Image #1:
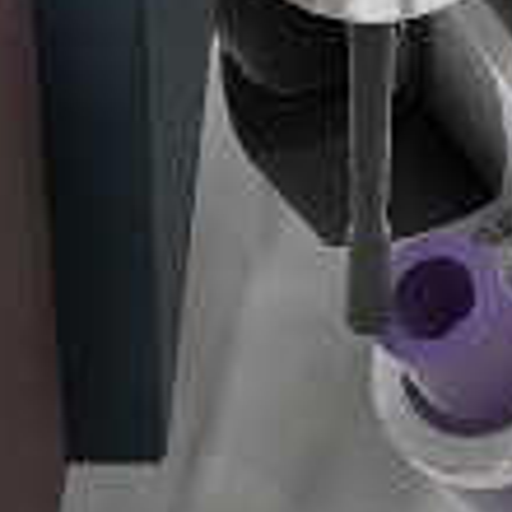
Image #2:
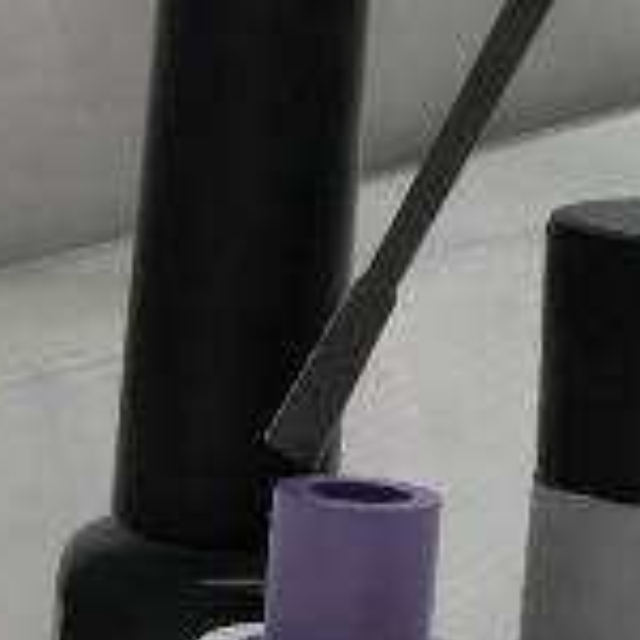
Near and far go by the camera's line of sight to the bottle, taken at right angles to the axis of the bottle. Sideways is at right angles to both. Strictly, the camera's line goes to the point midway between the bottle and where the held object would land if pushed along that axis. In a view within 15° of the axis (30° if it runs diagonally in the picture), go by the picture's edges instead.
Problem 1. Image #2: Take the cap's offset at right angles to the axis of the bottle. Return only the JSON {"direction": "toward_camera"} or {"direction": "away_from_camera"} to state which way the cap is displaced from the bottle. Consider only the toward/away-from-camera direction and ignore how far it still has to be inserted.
{"direction": "toward_camera"}

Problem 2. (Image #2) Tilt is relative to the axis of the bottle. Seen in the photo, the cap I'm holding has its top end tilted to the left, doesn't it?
No

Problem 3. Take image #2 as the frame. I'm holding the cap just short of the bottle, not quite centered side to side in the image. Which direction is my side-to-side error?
Leftward.

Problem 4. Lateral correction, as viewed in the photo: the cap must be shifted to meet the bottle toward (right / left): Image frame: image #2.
Right
